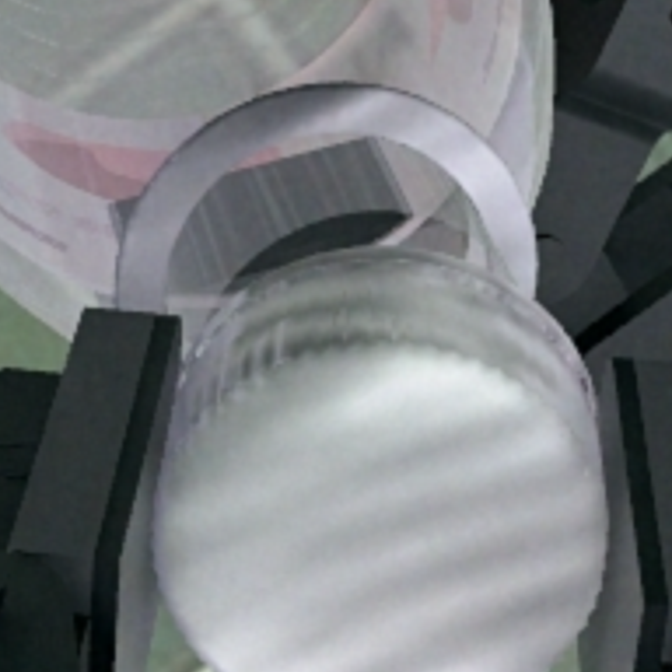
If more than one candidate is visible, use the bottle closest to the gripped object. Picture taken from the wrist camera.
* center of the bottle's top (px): (331, 287)
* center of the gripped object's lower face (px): (385, 440)
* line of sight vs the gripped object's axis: 28.7°
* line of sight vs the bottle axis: 27.4°
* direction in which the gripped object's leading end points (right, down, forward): [-0.07, -0.48, 0.87]
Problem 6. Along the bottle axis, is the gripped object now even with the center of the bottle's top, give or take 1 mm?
no
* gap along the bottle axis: 19.8 mm
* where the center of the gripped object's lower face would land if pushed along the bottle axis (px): (336, 321)
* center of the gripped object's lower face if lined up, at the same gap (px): (380, 404)
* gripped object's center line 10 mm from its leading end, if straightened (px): (413, 508)
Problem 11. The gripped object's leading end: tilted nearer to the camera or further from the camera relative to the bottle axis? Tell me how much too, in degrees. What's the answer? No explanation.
4.4° further
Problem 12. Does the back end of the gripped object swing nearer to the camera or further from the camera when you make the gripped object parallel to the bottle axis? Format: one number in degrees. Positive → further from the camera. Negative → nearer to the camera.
4.4
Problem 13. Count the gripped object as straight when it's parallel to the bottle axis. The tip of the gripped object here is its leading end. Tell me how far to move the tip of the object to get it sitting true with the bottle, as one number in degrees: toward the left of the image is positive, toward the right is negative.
11.6°
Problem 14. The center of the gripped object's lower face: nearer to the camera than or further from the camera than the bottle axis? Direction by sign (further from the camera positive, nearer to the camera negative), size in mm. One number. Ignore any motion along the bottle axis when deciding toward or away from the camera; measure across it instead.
2.9
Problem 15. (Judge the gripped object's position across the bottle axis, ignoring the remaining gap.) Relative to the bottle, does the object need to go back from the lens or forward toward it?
Forward toward the lens, 2.9 mm.
